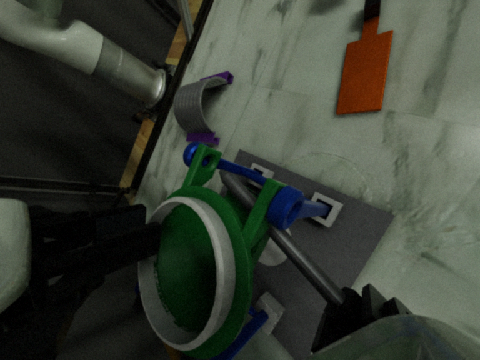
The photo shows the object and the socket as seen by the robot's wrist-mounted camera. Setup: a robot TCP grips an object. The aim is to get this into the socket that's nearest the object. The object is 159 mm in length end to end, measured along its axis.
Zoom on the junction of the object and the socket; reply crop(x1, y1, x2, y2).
crop(180, 120, 280, 220)
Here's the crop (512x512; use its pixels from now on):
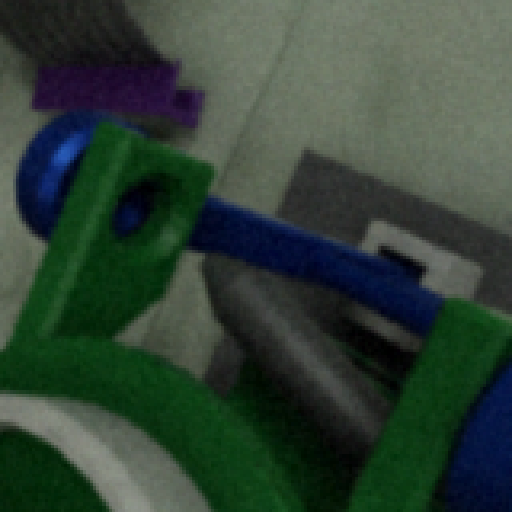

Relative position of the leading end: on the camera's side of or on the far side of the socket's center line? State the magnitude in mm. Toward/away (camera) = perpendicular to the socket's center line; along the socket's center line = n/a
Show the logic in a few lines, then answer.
Leading end at (208, 259), socket at (150, 219)
Gap along the axis ≈ 12.1 mm
Pushed straight in, it lands at (167, 235)
Its miss has a component of 22.5 px away from the camera
Scale that way ≈ 4.07 px/mm
Offset = 22.5 / 4.07 = 5.5 mm
Answer: 5.5 mm to the far side

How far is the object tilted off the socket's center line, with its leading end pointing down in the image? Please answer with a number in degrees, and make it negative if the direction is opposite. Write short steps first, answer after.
Leading end at (208, 259)
30 mm back along its center line: (317, 379)
If it were straight, that would be at (329, 331)
The difference has a component of 48.9 px down in the image
At about 6.23 px/mm, that's 48.9 / 6.23 = 7.8 mm
Its back end leans asin(7.8 / 30) = 15° that way, so its leading end points up in the image
Answer: -15

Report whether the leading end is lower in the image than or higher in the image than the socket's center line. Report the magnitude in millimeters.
0.9 mm lower

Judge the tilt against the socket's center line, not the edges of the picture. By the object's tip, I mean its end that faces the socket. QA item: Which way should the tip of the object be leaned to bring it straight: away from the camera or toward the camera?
The tip should be leaned 13° away from the camera.

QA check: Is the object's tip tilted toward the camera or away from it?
The tip is tilted 13° toward the camera.
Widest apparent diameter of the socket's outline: 90 px
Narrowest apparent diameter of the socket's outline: 67 px
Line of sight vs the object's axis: 61°
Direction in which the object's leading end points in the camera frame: [-0.64, -0.68, 0.37]
